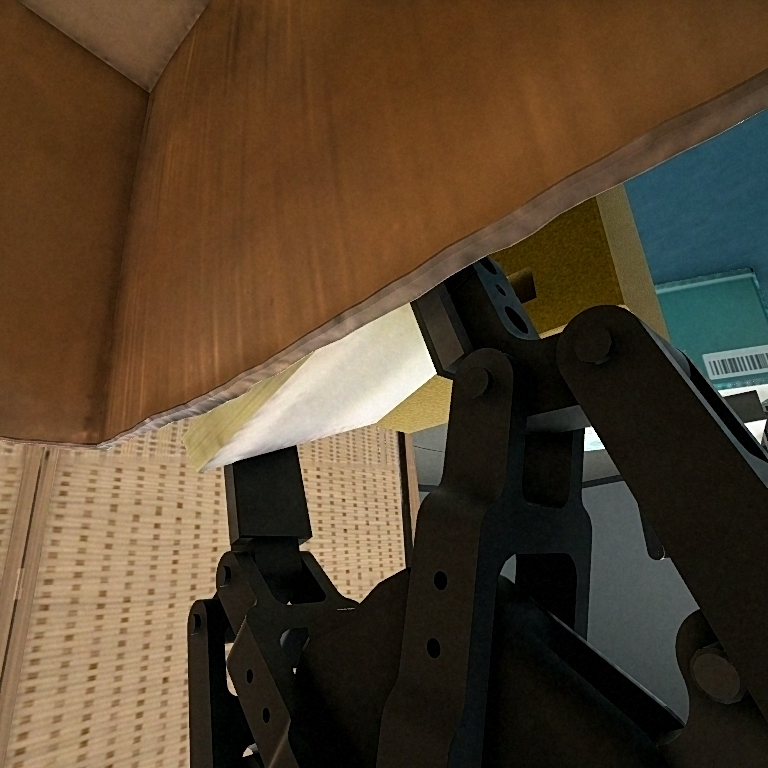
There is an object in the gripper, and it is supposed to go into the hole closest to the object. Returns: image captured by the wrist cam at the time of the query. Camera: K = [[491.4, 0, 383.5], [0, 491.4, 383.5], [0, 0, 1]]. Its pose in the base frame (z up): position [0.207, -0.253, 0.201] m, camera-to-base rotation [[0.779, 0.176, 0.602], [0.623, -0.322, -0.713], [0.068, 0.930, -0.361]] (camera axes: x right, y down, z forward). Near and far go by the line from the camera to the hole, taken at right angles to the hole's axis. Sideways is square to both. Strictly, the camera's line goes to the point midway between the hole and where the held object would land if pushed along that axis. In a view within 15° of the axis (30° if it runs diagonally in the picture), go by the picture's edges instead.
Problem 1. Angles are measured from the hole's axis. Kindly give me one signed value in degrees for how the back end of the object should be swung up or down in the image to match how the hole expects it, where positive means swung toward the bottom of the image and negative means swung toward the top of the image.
-14°
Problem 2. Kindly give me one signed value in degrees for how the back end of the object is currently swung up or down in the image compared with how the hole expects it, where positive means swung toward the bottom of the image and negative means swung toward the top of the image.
+14°
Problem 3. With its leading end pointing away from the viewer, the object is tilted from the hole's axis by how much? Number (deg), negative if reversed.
+14
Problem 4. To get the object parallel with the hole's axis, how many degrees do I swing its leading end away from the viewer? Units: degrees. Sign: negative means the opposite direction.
-14
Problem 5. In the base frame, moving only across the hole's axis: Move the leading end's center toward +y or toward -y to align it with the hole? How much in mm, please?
+y, 1.2 mm
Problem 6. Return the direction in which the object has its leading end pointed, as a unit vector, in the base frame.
[0.93, -0.18, -0.33]
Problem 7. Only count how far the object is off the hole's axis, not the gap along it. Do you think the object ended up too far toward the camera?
Yes
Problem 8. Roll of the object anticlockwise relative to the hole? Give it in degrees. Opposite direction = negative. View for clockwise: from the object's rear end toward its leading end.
+18
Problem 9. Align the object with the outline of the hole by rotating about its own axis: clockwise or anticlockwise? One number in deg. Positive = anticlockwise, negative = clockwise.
-18
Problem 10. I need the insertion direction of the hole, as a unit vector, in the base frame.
[0.99, -0.16, 0.00]
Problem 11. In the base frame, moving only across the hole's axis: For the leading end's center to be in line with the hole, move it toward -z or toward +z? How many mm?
-z, 16.2 mm
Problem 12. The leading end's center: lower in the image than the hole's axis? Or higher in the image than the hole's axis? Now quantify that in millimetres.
lower, 13.0 mm
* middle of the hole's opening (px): [442, 322]
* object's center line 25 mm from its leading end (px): [391, 361]
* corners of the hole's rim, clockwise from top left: [370, 340], [530, 265], [537, 297], [371, 367]
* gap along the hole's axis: 7.3 mm
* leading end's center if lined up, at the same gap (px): [430, 315]
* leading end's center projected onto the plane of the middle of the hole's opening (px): [444, 362]
